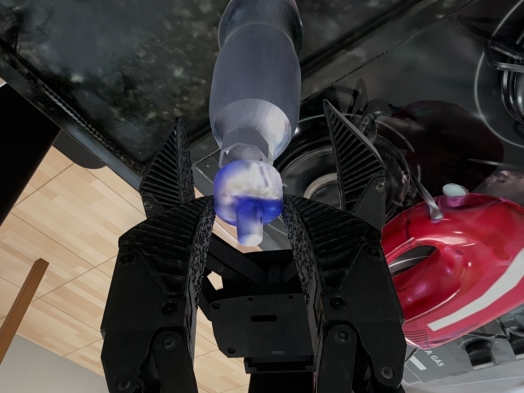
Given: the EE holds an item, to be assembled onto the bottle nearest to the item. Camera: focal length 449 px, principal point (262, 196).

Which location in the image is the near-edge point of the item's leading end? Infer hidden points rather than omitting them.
(250, 158)

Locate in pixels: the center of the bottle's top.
(243, 162)

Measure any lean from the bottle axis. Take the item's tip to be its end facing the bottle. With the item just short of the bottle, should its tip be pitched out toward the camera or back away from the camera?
Back away from the camera

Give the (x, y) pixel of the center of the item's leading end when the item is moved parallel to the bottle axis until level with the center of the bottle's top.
(250, 153)

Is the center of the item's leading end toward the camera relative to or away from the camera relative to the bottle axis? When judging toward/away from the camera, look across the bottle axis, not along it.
Toward

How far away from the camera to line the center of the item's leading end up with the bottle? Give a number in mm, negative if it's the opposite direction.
6.0

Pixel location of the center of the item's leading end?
(247, 181)

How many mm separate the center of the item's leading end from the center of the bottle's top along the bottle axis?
20.4 mm

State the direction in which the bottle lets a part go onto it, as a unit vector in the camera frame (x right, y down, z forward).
[0.04, -0.68, 0.73]

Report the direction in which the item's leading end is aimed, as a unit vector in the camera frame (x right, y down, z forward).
[-0.05, -0.78, 0.63]

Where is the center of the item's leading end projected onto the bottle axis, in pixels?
(240, 191)

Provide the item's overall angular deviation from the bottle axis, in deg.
10

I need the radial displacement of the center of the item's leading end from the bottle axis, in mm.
6.7
